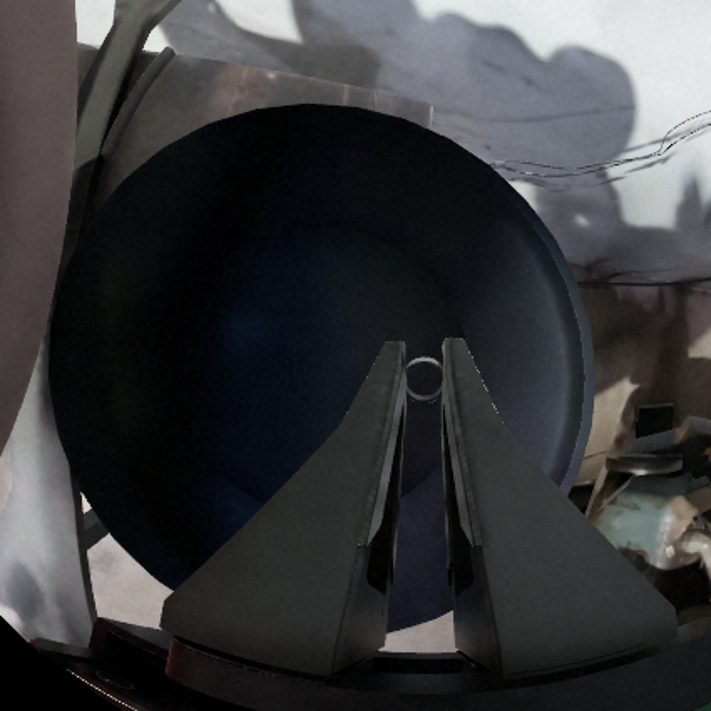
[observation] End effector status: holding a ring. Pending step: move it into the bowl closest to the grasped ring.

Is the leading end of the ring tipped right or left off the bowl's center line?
right
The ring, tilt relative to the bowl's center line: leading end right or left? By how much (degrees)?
16° right
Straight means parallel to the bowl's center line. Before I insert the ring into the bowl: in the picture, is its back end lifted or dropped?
Dropped
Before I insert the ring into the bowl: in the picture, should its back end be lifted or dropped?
Lifted
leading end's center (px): [424, 378]
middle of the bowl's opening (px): [328, 378]
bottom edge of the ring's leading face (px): [424, 399]
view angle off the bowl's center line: 3°
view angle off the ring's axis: 12°
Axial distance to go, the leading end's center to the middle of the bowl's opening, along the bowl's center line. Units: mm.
Unclear when looking along the axis: roughly 6 to 19 mm. A look from the side would settle it.
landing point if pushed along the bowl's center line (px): [409, 376]
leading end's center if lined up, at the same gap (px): [330, 381]
